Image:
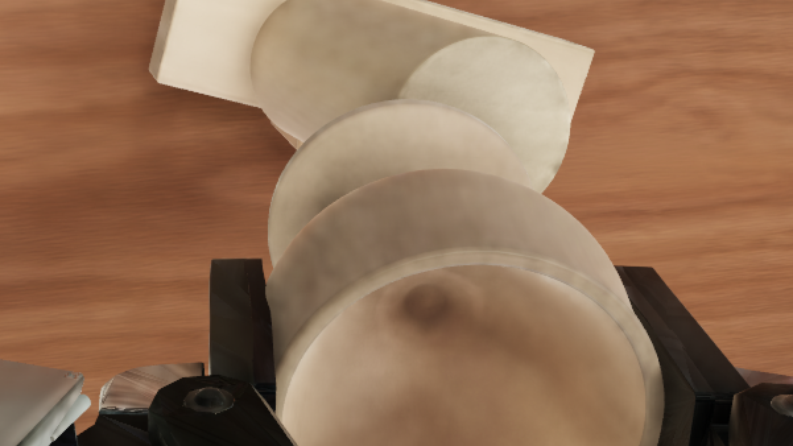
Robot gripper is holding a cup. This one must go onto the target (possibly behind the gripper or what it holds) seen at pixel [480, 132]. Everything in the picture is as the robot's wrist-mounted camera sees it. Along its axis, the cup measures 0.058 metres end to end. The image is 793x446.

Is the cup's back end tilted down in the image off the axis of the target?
Yes
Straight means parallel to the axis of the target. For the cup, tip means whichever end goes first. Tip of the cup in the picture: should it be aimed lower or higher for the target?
lower
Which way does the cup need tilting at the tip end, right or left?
Left
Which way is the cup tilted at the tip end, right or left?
Right
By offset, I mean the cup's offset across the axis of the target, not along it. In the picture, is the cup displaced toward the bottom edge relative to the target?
Yes
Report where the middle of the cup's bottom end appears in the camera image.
(399, 222)
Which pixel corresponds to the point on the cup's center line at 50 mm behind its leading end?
(452, 394)
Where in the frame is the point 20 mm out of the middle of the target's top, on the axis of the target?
(530, 162)
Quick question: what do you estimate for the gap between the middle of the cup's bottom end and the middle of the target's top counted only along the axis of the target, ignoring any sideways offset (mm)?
8.0 mm
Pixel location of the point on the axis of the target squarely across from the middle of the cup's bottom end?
(499, 143)
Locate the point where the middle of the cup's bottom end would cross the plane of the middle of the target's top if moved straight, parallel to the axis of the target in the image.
(384, 208)
